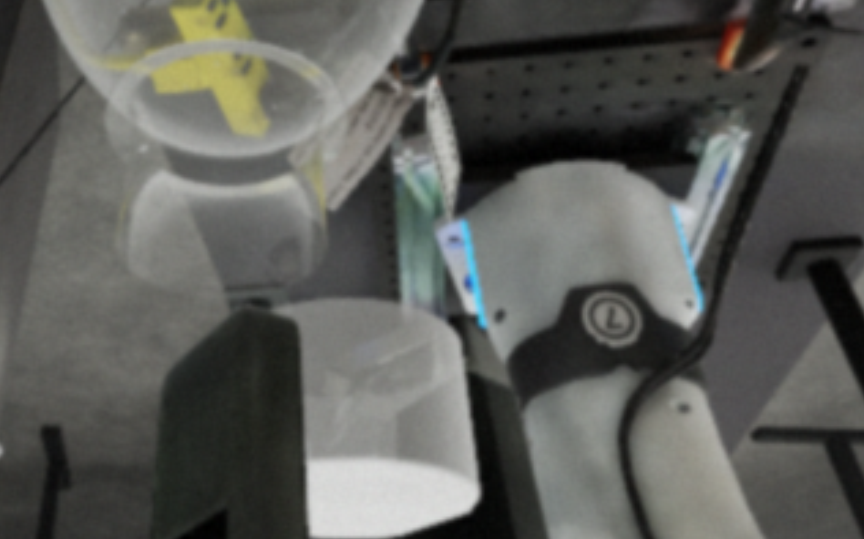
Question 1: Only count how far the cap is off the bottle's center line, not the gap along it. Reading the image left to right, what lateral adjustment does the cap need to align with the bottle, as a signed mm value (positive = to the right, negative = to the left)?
-15.2 mm
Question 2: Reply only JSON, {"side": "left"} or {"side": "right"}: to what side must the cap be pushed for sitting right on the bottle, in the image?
{"side": "left"}
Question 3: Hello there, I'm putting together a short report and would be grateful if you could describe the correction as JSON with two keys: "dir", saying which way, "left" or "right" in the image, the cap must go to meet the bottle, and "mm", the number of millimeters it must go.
{"dir": "left", "mm": 15.2}
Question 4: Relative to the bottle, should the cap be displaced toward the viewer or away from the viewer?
Toward the viewer
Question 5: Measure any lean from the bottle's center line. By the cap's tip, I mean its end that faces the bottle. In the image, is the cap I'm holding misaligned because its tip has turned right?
Yes
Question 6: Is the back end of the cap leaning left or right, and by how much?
Left, 2°
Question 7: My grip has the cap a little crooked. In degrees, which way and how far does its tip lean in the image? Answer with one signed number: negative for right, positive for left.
-2°
